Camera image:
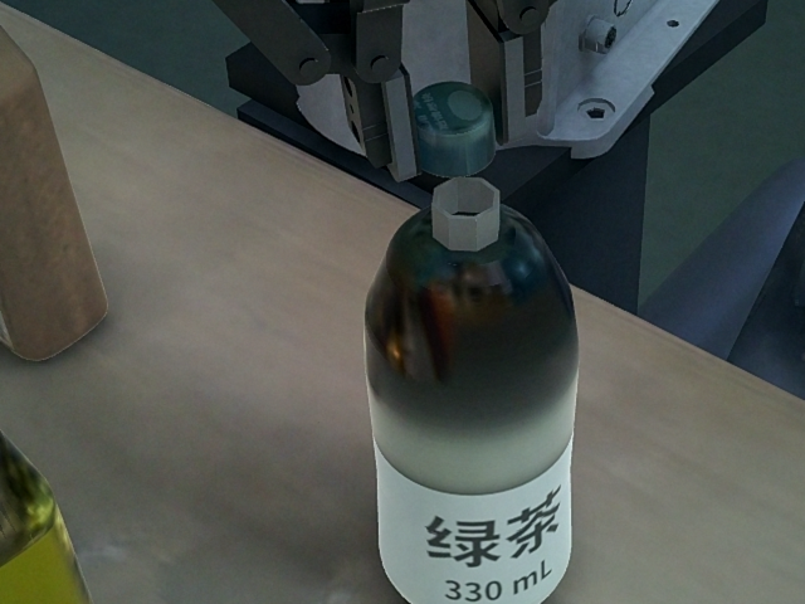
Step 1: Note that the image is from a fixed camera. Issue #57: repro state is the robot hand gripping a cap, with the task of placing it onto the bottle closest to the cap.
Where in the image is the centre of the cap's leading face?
[453, 150]
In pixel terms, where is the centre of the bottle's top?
[465, 197]
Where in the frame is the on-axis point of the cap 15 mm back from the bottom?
[450, 107]
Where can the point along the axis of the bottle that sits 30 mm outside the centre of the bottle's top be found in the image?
[463, 111]
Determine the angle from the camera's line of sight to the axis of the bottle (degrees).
50.6°
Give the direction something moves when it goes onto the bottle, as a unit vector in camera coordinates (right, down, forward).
[0.05, 0.73, 0.68]
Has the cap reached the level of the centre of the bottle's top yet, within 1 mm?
no
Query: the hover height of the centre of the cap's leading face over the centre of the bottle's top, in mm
18 mm
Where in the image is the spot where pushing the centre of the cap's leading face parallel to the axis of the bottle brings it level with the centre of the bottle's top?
[455, 200]
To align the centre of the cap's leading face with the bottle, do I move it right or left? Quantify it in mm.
right, 3 mm
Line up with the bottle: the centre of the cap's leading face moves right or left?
right
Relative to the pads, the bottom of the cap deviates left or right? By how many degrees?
left, 1.0°
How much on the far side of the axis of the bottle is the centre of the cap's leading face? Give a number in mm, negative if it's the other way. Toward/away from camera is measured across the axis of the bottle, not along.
-1
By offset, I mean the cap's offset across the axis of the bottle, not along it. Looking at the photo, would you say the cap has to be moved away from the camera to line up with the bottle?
Yes
